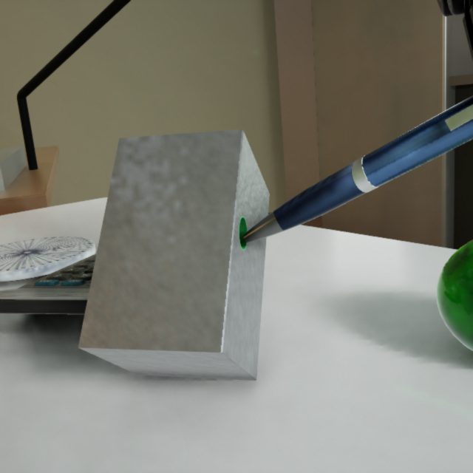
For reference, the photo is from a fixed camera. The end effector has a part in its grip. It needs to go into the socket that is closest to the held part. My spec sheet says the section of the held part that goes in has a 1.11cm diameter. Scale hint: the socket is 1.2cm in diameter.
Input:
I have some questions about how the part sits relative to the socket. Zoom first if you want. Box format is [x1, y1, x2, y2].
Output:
[210, 180, 320, 290]
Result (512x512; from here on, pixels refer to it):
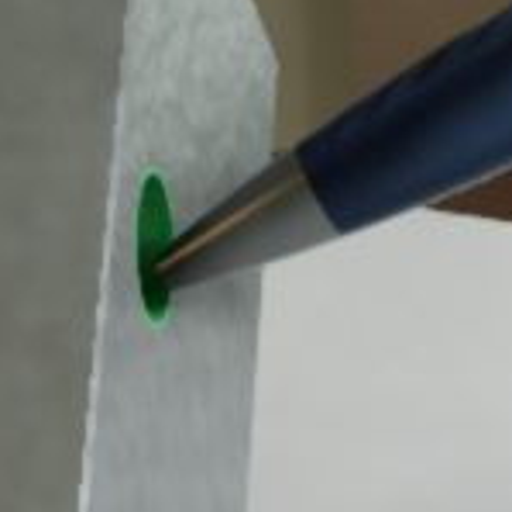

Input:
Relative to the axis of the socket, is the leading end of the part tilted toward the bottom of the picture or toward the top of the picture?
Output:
down

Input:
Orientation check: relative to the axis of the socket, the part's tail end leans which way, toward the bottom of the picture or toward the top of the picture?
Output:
up

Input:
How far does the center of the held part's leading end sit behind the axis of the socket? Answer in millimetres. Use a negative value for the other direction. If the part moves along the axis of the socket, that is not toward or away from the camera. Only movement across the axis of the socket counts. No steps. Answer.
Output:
-1
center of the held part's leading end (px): (164, 274)
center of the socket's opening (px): (155, 247)
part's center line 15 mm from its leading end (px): (327, 186)
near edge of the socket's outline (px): (136, 247)
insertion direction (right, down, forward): [-0.97, 0.02, 0.26]
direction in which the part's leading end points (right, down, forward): [-0.86, 0.46, 0.23]

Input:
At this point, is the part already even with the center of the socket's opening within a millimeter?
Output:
yes
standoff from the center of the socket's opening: 1 mm
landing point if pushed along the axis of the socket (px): (152, 274)
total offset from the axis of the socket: 2 mm
